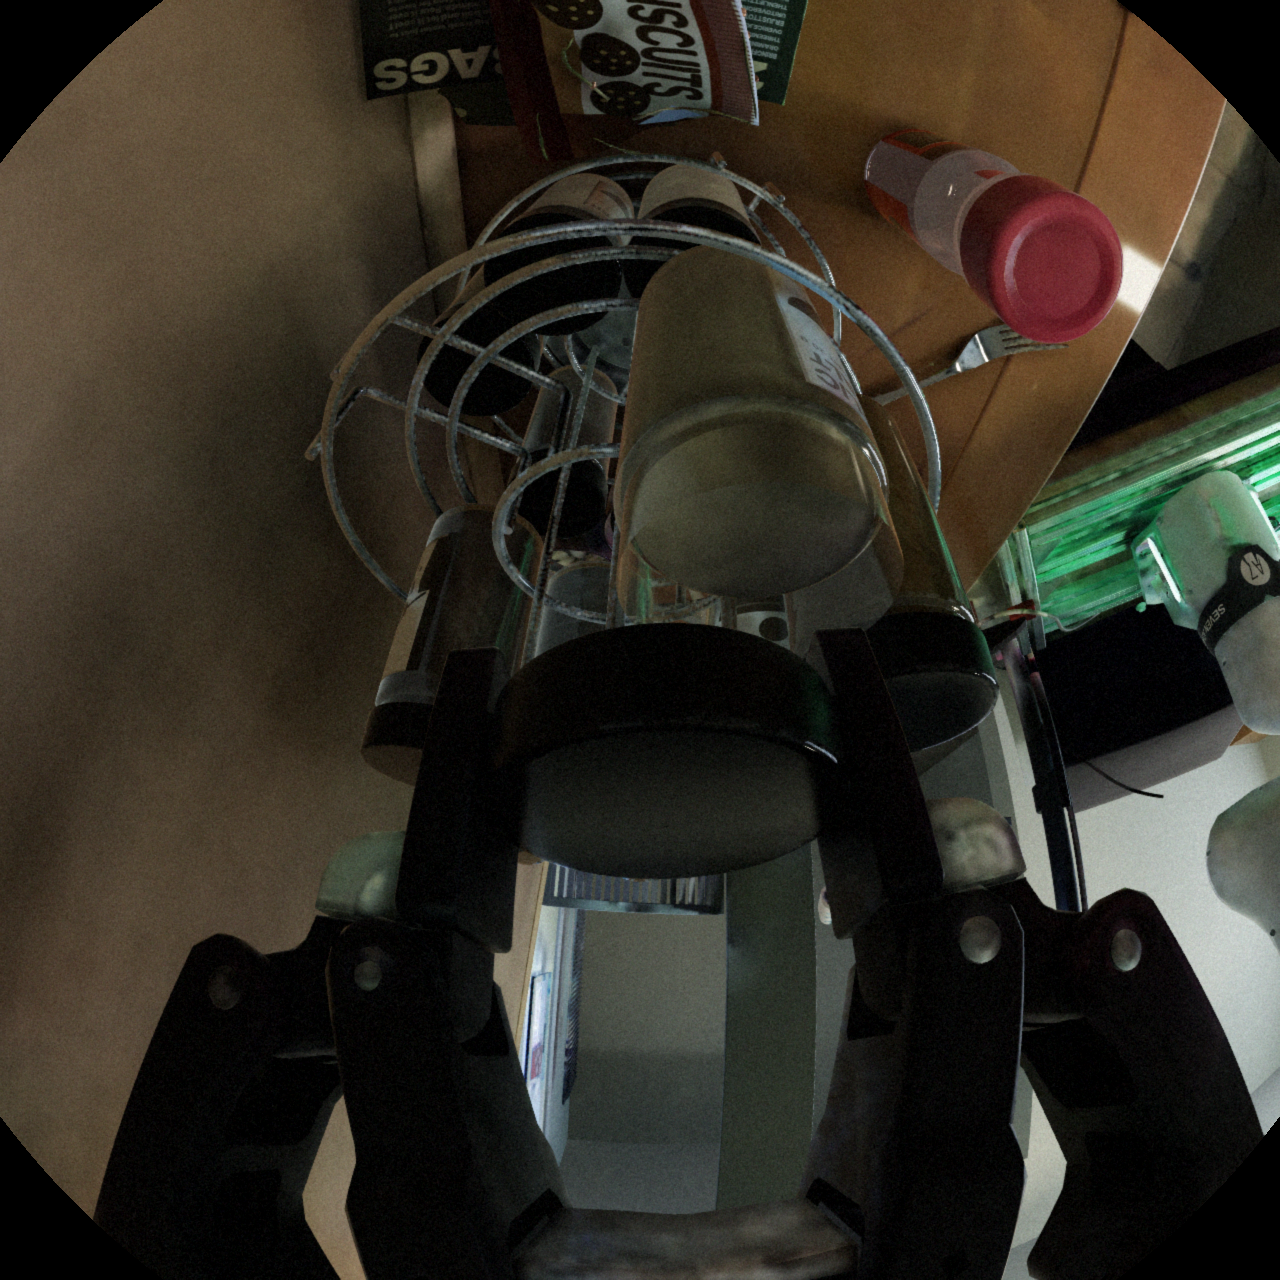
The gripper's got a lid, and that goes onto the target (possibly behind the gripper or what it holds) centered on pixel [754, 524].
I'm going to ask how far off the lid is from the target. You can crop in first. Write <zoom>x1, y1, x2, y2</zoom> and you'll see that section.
<zoom>330, 210, 1090, 970</zoom>
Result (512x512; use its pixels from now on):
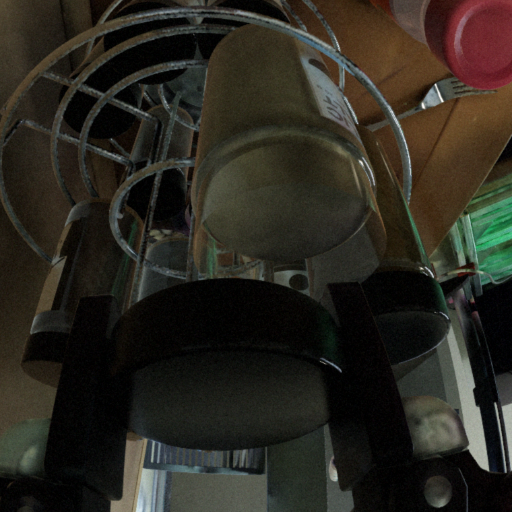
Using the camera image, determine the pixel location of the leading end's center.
(225, 356)
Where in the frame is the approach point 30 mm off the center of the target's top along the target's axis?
(297, 333)
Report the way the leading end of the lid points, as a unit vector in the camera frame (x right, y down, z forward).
[0.00, -0.74, 0.67]
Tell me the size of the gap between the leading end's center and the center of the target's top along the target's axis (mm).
31.3 mm
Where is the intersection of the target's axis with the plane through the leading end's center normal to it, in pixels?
(298, 339)
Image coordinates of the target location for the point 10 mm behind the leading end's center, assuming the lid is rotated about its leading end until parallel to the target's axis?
(223, 406)
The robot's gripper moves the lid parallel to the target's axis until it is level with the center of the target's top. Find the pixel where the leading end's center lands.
(228, 235)
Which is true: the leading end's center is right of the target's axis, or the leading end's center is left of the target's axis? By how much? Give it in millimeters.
Left, 13.7 mm
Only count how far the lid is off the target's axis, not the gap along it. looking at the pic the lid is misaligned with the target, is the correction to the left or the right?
to the right
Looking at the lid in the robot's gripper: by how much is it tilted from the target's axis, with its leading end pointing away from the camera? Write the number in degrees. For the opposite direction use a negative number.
10
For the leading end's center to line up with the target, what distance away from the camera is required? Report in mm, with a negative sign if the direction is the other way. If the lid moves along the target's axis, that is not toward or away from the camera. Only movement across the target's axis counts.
-7.3
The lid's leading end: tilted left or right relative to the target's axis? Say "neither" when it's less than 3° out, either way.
Left
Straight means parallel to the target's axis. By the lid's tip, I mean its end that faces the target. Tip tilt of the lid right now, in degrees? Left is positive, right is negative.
+4°
